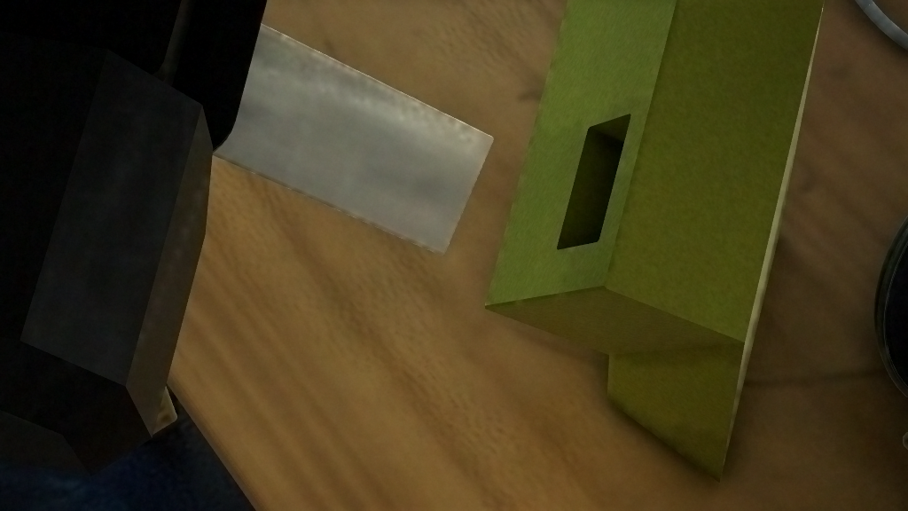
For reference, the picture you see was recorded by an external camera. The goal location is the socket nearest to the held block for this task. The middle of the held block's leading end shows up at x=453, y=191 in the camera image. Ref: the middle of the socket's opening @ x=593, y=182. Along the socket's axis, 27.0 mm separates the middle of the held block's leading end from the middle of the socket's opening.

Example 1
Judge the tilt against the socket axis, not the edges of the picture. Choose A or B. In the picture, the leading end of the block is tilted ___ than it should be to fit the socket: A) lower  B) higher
A

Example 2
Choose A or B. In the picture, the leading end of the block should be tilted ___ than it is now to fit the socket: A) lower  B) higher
B

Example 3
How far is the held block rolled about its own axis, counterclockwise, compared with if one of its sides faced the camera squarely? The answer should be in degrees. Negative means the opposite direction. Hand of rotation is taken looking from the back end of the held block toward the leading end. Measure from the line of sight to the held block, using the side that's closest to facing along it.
+3

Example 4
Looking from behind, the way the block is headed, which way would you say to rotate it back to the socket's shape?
Counterclockwise.

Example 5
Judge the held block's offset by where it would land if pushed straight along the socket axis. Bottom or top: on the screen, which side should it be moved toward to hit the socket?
top

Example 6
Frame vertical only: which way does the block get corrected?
Toward the top

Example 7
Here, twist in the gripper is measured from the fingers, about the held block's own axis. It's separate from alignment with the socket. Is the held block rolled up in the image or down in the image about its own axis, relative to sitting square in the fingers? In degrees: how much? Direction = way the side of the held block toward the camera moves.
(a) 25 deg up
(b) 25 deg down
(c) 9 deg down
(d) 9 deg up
b

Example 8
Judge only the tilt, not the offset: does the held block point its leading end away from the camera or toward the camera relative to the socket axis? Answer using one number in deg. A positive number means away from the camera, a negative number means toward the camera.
+6

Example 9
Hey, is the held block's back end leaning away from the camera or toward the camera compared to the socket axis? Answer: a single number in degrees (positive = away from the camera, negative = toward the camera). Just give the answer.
-6
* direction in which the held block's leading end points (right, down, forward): [0.81, 0.36, 0.46]
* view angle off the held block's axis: 64 deg
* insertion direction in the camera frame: [0.87, 0.33, 0.37]
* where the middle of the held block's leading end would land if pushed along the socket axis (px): x=571, y=238
